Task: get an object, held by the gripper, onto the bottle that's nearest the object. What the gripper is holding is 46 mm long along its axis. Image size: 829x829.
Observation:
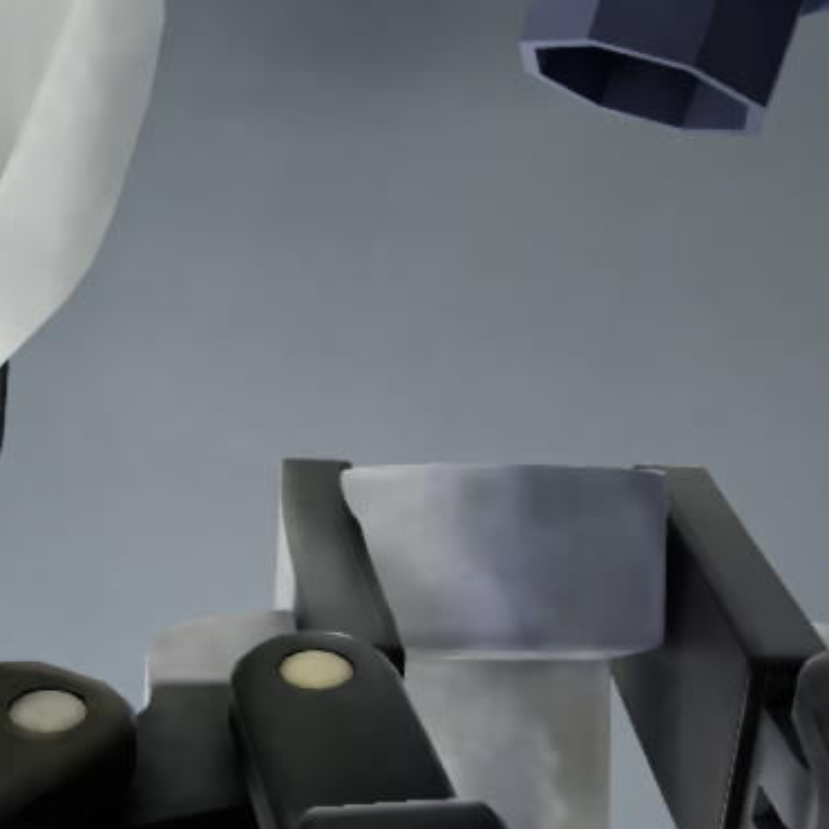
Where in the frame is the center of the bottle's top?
(640, 89)
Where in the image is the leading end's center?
(502, 472)
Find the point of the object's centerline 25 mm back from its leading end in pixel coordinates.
(501, 757)
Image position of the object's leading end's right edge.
(668, 473)
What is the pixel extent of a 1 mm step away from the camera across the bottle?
3.0
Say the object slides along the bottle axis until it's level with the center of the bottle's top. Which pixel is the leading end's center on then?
(634, 95)
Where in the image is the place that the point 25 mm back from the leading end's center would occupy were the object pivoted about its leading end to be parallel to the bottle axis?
(409, 738)
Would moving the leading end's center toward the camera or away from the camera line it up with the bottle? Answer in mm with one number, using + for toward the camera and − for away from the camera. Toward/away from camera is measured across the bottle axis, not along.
2.7
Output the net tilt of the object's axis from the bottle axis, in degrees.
19 degrees
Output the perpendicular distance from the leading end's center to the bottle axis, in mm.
2.7 mm
